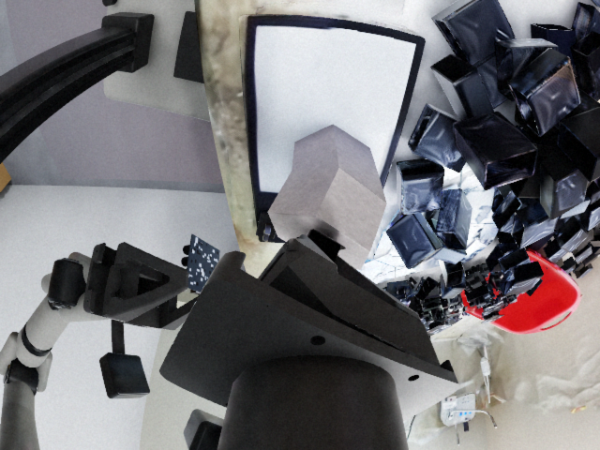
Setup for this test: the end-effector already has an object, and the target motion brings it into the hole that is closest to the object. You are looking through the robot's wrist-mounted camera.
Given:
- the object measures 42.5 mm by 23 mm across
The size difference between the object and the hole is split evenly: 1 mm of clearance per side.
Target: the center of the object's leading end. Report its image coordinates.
[317, 243]
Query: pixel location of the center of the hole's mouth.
[317, 243]
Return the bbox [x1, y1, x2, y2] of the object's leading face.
[295, 227, 343, 256]
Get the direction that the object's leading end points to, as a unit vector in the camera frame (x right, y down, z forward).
[0.43, -0.82, 0.37]
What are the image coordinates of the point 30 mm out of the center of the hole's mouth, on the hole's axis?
[299, 281]
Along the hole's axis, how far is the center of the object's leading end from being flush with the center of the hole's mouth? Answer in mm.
0.8 mm
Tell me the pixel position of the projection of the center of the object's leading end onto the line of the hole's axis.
[316, 244]
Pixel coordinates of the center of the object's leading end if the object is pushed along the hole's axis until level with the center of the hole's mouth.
[317, 242]
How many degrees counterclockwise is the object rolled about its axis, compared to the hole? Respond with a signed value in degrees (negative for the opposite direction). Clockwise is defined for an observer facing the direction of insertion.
8
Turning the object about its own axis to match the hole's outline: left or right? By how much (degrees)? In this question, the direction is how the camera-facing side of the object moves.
8 degrees right
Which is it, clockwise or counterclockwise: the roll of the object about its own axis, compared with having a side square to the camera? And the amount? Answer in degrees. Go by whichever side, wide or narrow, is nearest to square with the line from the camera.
11 degrees clockwise
